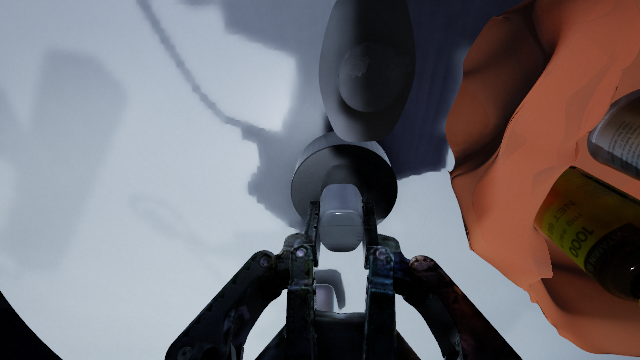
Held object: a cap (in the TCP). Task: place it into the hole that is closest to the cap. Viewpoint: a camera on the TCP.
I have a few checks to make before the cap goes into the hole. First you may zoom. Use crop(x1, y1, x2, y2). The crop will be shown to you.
crop(270, 130, 390, 250)
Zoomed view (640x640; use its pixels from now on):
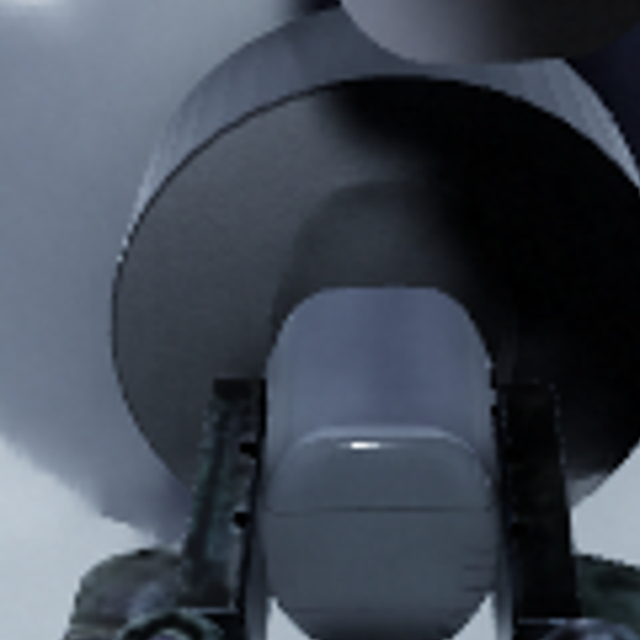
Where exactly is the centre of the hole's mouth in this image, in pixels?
(392,345)
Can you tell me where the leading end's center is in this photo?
(378,410)
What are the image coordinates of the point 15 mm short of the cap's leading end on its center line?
(379,506)
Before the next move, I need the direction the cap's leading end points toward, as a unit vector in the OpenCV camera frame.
[0.05, -0.71, 0.70]
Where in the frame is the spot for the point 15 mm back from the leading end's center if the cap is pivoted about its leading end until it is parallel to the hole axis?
(381,481)
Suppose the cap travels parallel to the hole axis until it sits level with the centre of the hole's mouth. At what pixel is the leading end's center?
(376,369)
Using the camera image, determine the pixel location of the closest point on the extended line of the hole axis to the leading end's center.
(394,385)
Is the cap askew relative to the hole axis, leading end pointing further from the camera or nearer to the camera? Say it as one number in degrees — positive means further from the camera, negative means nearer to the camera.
-17
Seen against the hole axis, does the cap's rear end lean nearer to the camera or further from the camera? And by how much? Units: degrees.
17 degrees further
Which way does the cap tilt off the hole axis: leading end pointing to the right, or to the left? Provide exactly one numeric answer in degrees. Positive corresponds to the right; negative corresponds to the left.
+2
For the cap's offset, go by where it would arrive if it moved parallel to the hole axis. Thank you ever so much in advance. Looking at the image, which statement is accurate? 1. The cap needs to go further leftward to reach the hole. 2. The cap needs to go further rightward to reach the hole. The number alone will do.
2
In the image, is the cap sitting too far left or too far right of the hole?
Left
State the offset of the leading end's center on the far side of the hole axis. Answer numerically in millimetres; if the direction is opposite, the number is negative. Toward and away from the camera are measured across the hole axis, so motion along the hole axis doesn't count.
+3.7
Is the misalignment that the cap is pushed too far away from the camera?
Yes
